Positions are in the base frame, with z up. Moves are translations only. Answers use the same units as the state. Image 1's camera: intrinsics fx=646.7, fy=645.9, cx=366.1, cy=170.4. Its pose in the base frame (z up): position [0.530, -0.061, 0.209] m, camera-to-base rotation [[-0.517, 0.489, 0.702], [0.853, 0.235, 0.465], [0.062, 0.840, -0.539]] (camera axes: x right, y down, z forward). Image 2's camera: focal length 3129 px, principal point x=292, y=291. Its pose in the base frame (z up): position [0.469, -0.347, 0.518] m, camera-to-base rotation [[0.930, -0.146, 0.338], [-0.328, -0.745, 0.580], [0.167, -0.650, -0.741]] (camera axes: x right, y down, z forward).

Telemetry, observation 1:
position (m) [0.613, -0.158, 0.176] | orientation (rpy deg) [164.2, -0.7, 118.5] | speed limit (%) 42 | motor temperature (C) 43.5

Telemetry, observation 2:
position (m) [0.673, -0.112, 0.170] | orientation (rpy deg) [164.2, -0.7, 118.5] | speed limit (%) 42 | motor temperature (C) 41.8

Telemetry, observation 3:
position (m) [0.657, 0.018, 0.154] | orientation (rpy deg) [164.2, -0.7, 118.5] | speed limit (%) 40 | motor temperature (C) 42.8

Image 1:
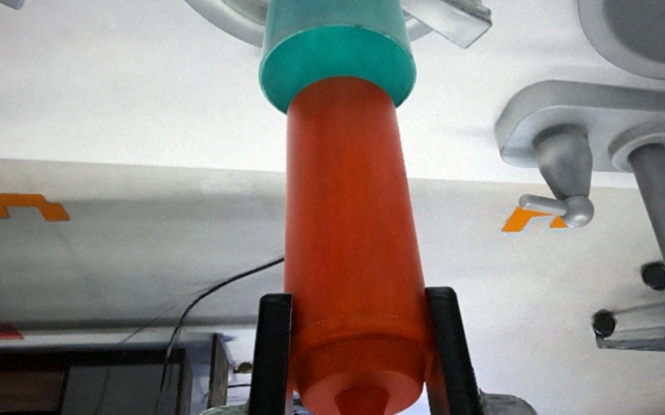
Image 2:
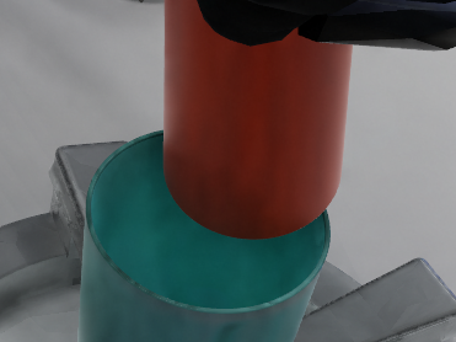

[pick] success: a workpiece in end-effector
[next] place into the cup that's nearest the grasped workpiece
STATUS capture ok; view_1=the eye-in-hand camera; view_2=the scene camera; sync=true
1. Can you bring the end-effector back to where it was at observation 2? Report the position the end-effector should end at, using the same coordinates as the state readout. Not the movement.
[0.673, -0.112, 0.170]
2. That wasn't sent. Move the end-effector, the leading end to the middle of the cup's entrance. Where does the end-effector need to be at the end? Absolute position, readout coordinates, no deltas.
[0.647, 0.011, 0.149]
